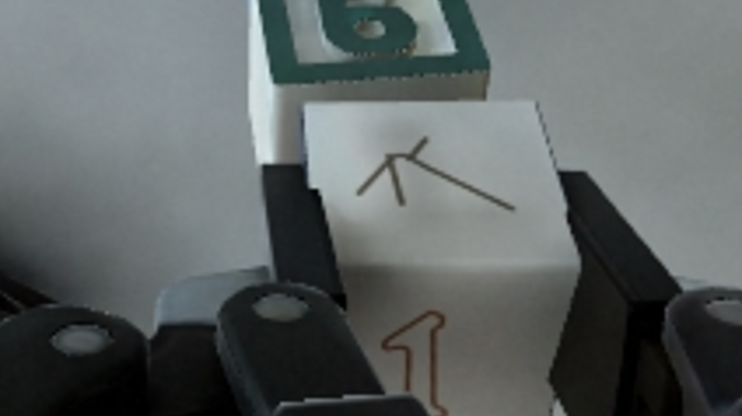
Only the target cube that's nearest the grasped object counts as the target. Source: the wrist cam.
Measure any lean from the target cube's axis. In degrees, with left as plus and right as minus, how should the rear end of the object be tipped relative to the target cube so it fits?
-3°
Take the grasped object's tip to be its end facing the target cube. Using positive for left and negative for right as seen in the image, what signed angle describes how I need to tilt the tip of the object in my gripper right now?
3°
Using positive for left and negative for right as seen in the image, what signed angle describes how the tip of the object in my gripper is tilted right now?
-3°
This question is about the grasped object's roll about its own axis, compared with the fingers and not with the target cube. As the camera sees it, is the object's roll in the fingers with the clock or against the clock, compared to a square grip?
against the clock
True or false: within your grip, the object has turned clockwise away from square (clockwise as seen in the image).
False
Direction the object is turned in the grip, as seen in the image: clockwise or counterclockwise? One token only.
counterclockwise
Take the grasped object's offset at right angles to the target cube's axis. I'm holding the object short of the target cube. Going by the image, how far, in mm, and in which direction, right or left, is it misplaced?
3 mm, right
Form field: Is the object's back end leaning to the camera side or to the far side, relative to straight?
The back end leans 4° to the camera side.
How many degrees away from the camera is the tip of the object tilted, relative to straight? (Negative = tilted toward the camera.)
4°
